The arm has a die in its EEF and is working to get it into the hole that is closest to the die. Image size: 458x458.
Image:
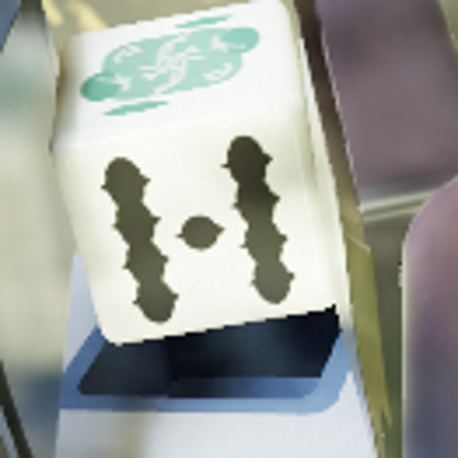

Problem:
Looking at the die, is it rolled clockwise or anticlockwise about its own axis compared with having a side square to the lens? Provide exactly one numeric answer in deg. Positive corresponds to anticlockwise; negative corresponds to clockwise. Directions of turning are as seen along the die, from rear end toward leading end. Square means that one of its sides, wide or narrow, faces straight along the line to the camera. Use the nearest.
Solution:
-4
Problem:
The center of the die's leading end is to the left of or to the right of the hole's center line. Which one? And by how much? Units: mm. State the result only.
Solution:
0.5 mm right
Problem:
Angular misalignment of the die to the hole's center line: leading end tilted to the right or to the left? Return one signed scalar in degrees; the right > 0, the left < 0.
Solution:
1
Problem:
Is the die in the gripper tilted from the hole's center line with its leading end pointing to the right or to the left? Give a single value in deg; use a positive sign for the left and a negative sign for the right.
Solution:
-1
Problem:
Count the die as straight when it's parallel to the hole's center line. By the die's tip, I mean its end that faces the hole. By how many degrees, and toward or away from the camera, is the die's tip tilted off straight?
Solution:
7 degrees, away from the camera.
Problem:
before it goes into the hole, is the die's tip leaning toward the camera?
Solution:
no
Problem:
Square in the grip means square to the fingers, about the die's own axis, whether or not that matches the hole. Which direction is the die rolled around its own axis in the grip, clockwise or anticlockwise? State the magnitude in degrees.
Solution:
1° anticlockwise
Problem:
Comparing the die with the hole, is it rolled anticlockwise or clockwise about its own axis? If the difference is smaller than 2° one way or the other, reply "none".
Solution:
anticlockwise
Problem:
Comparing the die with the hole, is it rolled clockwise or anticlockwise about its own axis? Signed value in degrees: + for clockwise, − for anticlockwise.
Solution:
-18
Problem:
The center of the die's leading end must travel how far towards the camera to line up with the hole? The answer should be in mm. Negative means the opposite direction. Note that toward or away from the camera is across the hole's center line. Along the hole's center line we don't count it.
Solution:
-0.2
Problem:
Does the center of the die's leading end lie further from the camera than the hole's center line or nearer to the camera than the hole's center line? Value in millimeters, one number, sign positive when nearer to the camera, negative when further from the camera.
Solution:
0.2
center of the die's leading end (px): (219, 265)
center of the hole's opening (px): (224, 330)
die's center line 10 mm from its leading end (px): (192, 141)
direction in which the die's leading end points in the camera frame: [0.18, 0.83, 0.52]
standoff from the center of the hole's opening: 5.2 mm
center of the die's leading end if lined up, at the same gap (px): (211, 265)
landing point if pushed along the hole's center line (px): (232, 330)
